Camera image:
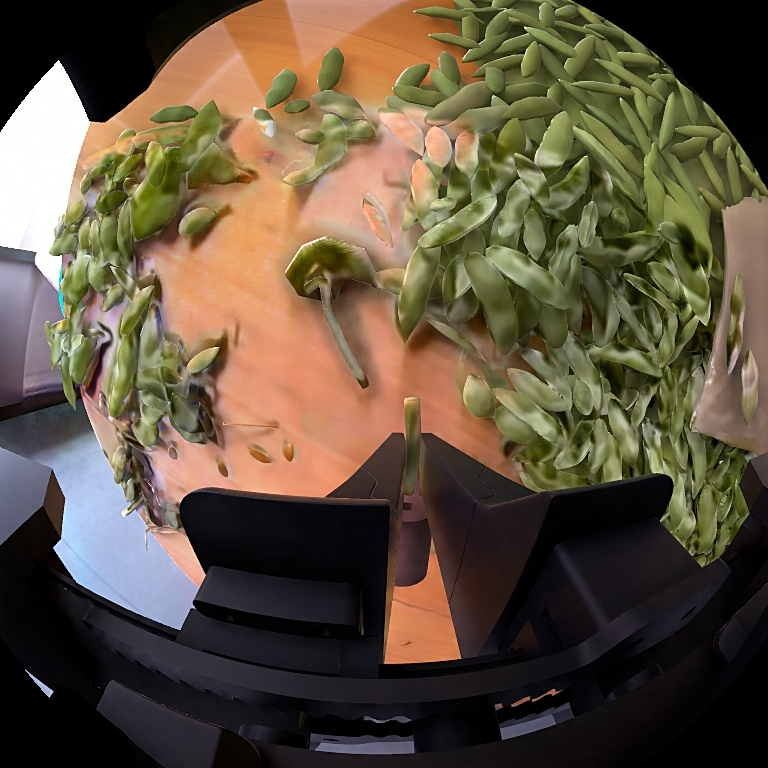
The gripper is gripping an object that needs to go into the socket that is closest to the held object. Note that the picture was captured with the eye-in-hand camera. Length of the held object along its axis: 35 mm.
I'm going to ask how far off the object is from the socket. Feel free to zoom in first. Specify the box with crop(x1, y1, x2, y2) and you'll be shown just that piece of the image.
crop(340, 400, 490, 550)
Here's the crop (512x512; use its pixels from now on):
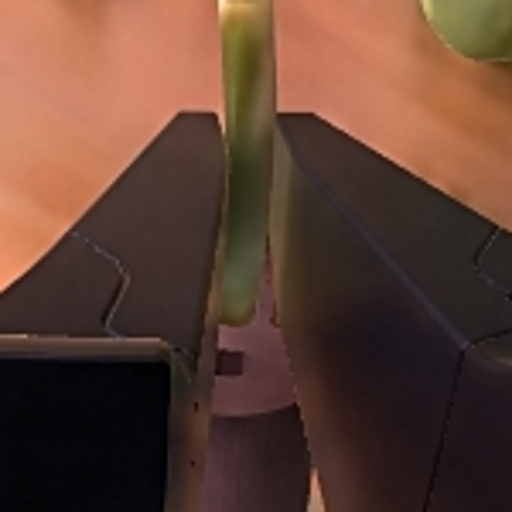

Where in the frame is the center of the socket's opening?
(225, 362)

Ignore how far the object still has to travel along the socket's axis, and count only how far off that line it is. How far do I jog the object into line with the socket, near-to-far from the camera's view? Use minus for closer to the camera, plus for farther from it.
+5 mm

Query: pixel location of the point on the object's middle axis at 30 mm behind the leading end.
(246, 41)

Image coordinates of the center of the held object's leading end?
(232, 316)

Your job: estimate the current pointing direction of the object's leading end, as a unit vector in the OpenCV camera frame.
[-0.02, 0.99, 0.16]

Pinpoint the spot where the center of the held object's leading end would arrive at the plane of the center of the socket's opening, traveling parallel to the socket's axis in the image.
(227, 383)

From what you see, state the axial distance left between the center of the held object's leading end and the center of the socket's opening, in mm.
8 mm

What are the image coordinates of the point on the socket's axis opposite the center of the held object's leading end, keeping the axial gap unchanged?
(230, 297)

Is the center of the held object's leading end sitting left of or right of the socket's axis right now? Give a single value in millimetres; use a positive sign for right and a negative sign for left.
0

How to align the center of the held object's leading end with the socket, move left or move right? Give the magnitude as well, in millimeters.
0 mm

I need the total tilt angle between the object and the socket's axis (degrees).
1 degree
